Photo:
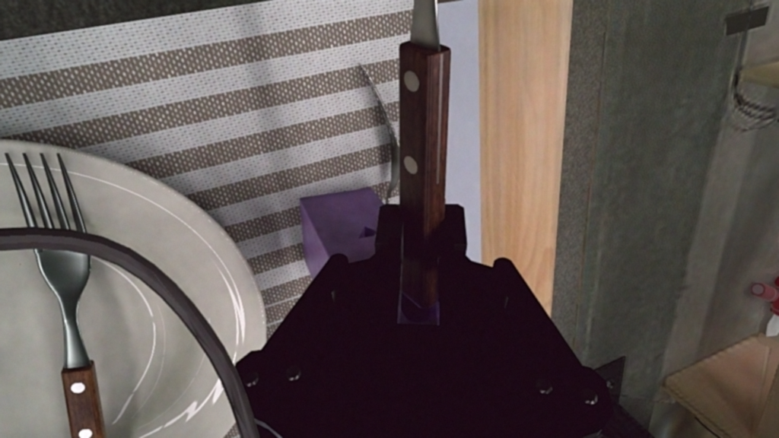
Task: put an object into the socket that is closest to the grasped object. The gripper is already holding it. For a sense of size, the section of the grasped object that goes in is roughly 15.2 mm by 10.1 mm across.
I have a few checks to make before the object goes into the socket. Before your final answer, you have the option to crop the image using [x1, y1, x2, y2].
[320, 130, 510, 320]
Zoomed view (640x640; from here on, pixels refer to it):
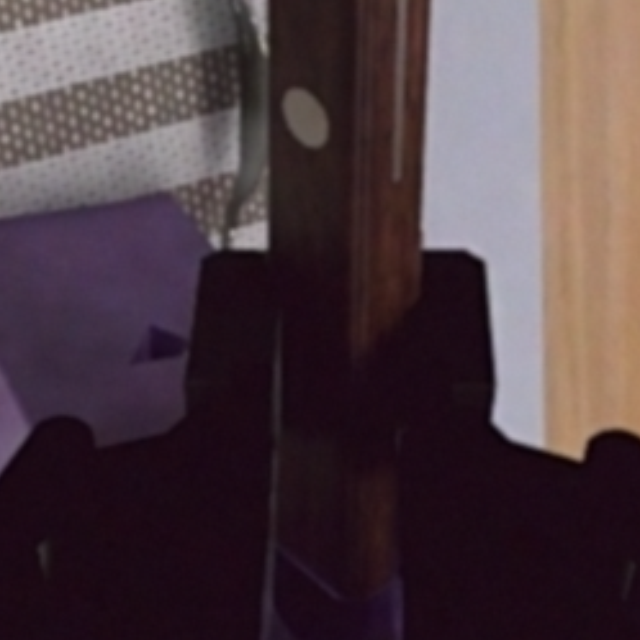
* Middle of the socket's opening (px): [332, 587]
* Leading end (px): [336, 564]
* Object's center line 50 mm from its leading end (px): [344, 186]
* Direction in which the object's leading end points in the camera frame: [0.02, 0.80, 0.60]
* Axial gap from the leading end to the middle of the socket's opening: 3.4 mm
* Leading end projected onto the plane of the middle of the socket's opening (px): [335, 589]
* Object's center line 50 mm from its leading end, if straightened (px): [349, 142]
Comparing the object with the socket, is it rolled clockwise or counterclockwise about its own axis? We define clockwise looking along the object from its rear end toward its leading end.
Counterclockwise
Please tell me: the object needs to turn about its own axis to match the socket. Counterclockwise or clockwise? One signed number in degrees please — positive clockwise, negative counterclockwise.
19
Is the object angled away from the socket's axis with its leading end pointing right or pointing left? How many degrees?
0°
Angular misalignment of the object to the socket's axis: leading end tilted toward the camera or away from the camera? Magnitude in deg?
Away, 11°
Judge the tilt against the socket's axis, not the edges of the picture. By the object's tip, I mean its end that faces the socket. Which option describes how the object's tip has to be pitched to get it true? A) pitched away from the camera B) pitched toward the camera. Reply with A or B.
B
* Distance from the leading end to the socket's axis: 0.5 mm
